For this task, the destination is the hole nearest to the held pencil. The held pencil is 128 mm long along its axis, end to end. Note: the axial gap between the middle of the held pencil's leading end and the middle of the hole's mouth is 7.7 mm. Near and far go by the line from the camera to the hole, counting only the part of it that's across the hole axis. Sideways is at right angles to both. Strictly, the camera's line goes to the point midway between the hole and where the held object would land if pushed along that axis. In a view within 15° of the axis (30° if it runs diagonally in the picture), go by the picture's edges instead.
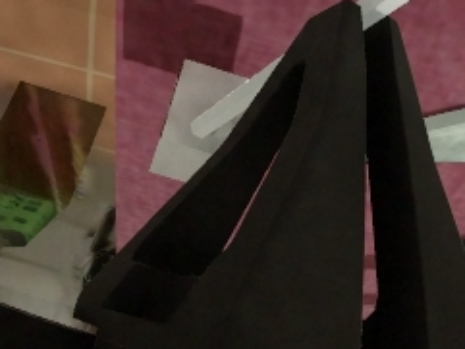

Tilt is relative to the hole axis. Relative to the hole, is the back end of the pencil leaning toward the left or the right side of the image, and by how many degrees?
Toward the right side, 16 degrees
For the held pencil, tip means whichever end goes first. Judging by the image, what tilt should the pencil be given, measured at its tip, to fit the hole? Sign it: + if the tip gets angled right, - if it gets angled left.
16°
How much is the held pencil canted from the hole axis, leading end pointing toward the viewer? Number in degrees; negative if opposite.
+9
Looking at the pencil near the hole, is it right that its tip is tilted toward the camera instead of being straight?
Yes
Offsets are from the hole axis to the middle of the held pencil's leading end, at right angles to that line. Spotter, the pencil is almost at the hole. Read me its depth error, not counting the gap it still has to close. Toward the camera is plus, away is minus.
+7.5 mm
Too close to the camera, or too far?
Too close.
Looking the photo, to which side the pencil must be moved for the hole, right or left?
Right
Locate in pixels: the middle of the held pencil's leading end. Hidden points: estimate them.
[199, 128]
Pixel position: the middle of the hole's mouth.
[216, 121]
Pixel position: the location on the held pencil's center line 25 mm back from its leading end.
[246, 95]
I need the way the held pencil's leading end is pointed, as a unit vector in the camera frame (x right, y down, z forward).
[-0.51, 0.31, 0.80]
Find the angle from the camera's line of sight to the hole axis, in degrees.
24
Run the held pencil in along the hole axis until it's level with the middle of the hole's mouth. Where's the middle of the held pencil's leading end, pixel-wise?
[195, 137]
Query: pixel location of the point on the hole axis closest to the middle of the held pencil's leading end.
[221, 112]
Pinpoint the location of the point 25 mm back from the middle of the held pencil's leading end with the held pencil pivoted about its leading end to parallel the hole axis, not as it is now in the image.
[216, 92]
